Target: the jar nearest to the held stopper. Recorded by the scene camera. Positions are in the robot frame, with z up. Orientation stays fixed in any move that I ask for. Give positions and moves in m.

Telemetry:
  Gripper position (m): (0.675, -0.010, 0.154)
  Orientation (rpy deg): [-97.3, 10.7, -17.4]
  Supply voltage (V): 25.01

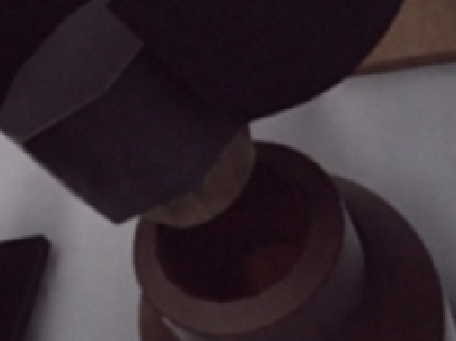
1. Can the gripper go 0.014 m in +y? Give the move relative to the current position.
(0.000, 0.014, 0.000)
